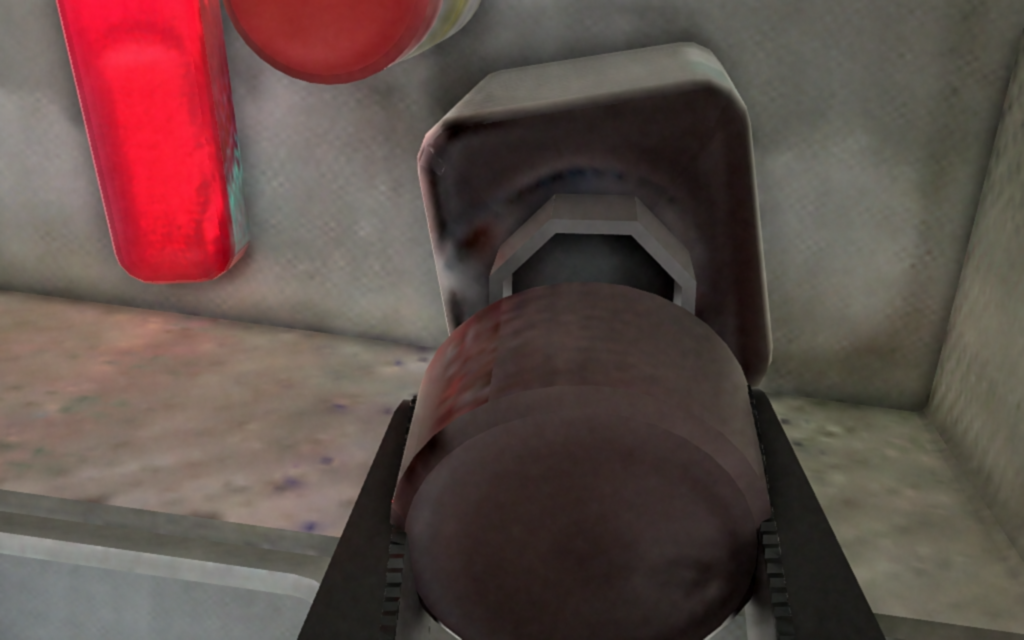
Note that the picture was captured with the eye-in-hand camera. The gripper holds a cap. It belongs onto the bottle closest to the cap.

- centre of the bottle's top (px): (590, 319)
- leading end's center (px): (583, 422)
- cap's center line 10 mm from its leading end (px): (583, 504)
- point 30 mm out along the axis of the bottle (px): (584, 443)
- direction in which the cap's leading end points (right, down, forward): [0.05, -0.53, 0.84]
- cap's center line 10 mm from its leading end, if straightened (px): (579, 478)
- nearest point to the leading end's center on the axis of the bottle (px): (585, 418)
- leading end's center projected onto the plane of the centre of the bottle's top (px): (588, 322)
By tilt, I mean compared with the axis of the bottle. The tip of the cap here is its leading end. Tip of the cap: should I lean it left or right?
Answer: Right.
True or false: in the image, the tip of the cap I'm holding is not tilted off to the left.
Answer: False
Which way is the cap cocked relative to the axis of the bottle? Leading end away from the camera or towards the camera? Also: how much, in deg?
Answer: 13 degrees towards
